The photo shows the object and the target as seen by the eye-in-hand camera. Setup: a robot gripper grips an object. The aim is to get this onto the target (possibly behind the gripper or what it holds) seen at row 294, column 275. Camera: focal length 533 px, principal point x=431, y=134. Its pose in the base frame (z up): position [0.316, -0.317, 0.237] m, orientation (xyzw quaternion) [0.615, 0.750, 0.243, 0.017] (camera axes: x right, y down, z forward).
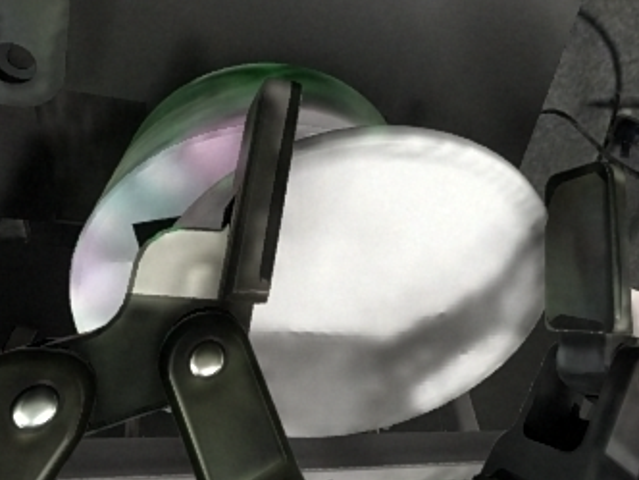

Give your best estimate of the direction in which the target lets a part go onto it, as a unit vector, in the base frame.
[0.00, 0.00, -1.00]

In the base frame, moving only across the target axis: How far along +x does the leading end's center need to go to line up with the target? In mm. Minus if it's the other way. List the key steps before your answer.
Move right ≈ -23.7 mm, along [-0.28, 0.96, 0.00]
Move farther from the camera ≈ 2.7 mm, along [0.96, 0.28, 0.00]
x: -23.7 × -0.28 + 2.7 × 0.96 = 9.2 mm
=> 9.2

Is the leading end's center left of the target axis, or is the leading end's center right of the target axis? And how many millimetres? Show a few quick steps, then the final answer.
Leading end at x=366, y=293, target at x=275, y=294
Gap along the axis ≈ 10.6 mm
Pushed straight on, it lands at x=360, y=269
Its miss has a component of 87.8 px right
Scale that way ≈ 3.7 px/mm
Offset = 87.8 / 3.7 = 23.7 mm
=> Right, 23.7 mm

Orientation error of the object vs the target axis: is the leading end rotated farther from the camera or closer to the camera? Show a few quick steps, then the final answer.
Leading end at x=366, y=293
10 mm back along its center line: x=372, y=323
If it were straight, that would be at x=373, y=320
The difference has a component of 4.0 px farther from the camera
At about 3.11 px/mm, that's 4.0 / 3.11 = 1.3 mm
Its tail end leans asin(1.3 / 10) = 7° that way, so its leading end points closer to the camera
=> Closer

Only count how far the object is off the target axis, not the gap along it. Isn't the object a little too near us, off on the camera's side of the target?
Yes

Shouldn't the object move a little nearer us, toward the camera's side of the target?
No

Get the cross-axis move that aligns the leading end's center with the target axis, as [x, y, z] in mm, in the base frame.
[9.2, -22.0, 0.0]

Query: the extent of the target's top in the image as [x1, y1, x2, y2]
[71, 131, 444, 425]

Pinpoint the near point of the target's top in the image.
x=245, y=131

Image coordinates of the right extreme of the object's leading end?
x=546, y=259

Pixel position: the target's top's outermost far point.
x=297, y=418

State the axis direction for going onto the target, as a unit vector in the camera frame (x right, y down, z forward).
[-0.27, -0.38, 0.88]

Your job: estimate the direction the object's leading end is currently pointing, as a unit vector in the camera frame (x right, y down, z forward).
[-0.25, -0.50, 0.83]

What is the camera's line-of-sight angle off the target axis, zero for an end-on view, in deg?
39 deg
